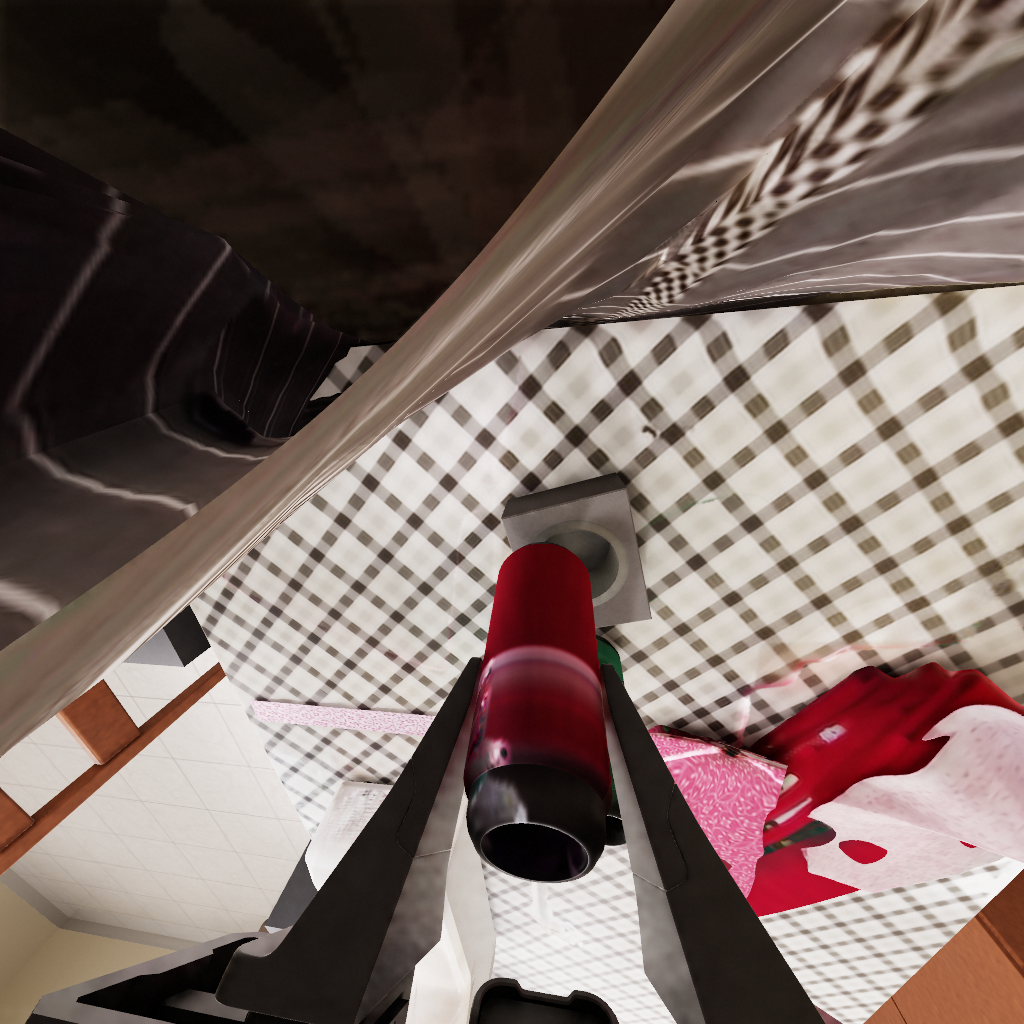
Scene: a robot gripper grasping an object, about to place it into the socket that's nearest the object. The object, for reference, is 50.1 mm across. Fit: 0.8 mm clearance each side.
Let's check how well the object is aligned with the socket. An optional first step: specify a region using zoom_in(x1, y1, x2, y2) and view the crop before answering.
zoom_in(230, 370, 820, 960)
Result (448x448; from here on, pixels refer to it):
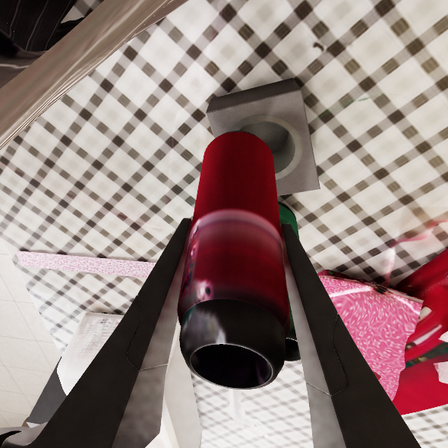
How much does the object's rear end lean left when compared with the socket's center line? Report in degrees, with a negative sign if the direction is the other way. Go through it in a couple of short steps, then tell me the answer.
Leading end at (238, 156)
50 mm back along its center line: (236, 207)
If it were straight, that would be at (236, 206)
The difference has a component of 0.2 px right
At about 1.81 px/mm, that's 0.2 / 1.81 = 0.1 mm
Its rear end leans asin(0.1 / 50) = 0° that way
Final answer: 0
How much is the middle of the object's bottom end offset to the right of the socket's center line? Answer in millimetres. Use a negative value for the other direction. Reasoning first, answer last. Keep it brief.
Leading end at (238, 156), socket at (262, 149)
Gap along the axis ≈ 19.7 mm
Pushed straight in, it lands at (238, 143)
Its miss has a component of 23.6 px left
Scale that way ≈ 1.23 px/mm
Offset = 23.6 / 1.23 = 19.2 mm
Final answer: -19.2
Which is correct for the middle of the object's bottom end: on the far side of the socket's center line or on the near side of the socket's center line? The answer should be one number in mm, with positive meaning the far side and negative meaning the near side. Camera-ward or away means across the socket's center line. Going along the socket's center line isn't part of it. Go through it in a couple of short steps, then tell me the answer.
Leading end at (238, 156), socket at (262, 149)
Gap along the axis ≈ 19.7 mm
Pushed straight in, it lands at (238, 143)
Its miss has a component of 6.9 px to the near side
Scale that way ≈ 1.06 px/mm
Offset = 6.9 / 1.06 = 6.5 mm
Final answer: -6.5
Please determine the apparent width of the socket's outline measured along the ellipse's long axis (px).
64 px
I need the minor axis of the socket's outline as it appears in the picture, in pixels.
55 px
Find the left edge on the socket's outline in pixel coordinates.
(230, 150)
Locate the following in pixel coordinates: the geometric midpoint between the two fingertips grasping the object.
(238, 222)
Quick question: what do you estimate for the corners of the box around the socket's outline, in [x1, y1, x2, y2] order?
[230, 121, 295, 175]
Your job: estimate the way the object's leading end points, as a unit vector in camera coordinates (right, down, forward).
[0.11, -0.37, 0.92]
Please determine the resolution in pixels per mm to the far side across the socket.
1.1
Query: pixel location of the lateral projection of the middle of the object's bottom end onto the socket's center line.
(264, 163)
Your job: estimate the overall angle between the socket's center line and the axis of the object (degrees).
1°
